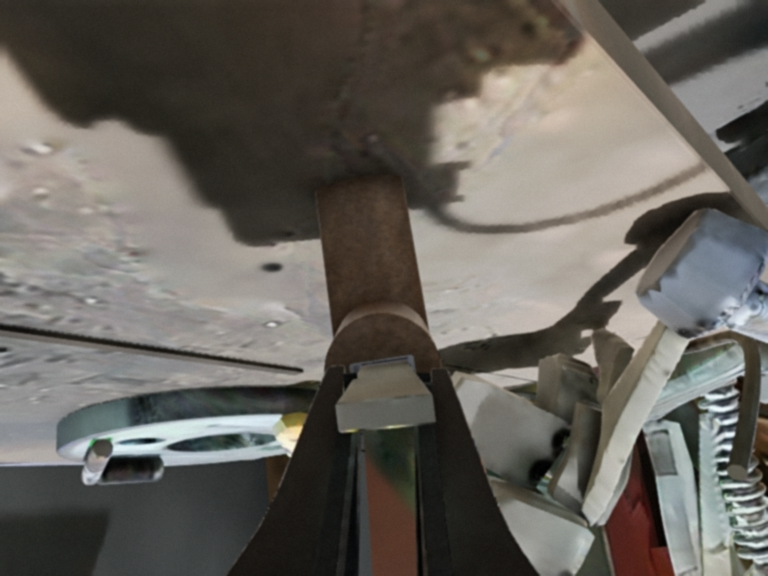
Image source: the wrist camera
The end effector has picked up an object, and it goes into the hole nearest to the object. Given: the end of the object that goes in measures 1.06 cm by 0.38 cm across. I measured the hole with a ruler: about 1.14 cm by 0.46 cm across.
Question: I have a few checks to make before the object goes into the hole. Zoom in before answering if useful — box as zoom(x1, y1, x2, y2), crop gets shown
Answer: zoom(300, 330, 430, 460)
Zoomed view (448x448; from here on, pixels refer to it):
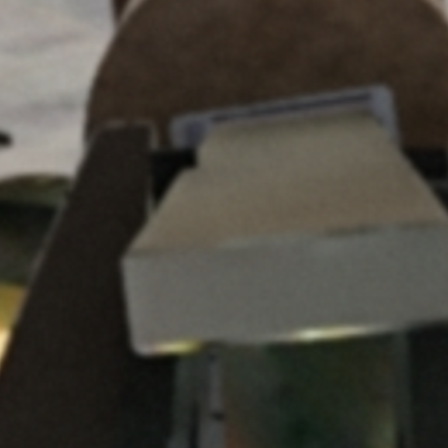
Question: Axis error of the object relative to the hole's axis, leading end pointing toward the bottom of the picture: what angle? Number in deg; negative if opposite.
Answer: 6
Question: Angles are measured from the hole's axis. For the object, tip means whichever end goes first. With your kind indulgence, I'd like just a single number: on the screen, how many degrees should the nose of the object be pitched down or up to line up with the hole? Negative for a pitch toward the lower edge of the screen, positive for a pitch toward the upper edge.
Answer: +6°
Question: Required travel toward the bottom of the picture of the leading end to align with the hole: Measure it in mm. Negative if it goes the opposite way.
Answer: 0.3
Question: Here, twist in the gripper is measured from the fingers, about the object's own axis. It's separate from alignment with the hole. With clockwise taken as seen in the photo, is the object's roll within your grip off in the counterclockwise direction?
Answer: Yes
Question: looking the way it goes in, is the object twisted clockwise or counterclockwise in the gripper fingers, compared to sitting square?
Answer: counterclockwise
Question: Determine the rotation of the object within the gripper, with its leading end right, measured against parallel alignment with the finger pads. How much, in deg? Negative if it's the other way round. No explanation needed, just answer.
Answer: -1
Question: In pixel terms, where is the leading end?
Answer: (293, 150)
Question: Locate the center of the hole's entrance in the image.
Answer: (285, 145)
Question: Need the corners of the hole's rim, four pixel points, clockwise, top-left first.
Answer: (183, 121), (376, 92), (388, 169), (195, 198)
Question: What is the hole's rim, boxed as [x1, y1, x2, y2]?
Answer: [183, 92, 388, 198]
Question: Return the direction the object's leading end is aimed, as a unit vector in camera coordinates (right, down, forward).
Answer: [0.00, 0.03, 1.00]
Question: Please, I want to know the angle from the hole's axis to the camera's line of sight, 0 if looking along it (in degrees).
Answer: 11°
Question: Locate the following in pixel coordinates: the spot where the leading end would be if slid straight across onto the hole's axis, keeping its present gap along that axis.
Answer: (285, 155)
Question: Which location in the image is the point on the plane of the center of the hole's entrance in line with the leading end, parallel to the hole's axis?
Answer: (293, 140)
